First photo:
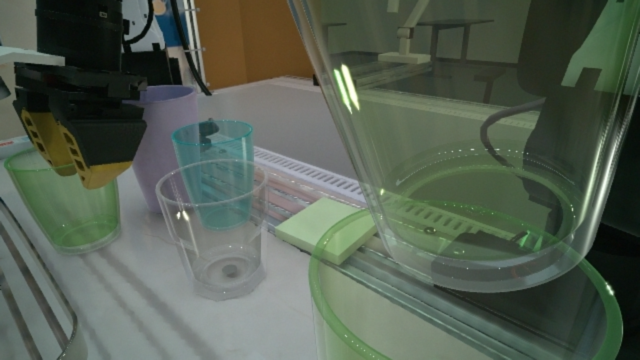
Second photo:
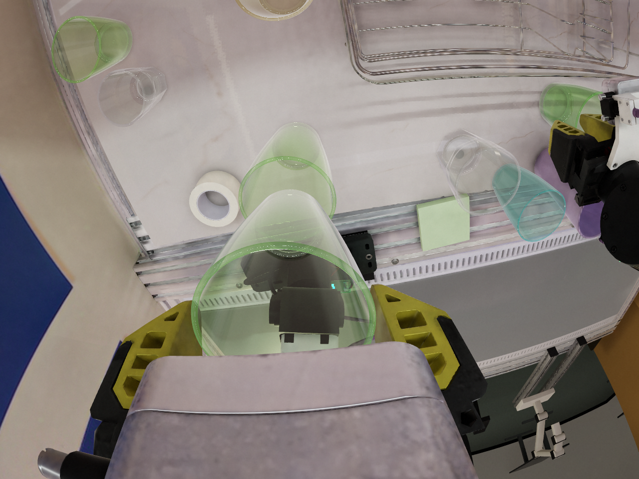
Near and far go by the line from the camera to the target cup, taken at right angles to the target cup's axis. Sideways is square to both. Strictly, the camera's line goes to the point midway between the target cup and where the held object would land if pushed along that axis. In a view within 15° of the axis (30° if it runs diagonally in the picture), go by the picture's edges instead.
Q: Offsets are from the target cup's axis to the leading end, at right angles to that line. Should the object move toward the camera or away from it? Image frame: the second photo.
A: toward

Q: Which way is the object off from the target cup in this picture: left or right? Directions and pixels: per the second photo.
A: right

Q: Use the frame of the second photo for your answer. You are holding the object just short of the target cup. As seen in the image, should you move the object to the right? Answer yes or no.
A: No

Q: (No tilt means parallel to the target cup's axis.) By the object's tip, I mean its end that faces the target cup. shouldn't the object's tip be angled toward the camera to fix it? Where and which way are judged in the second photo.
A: yes

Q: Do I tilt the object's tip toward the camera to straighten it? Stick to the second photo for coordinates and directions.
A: Yes.
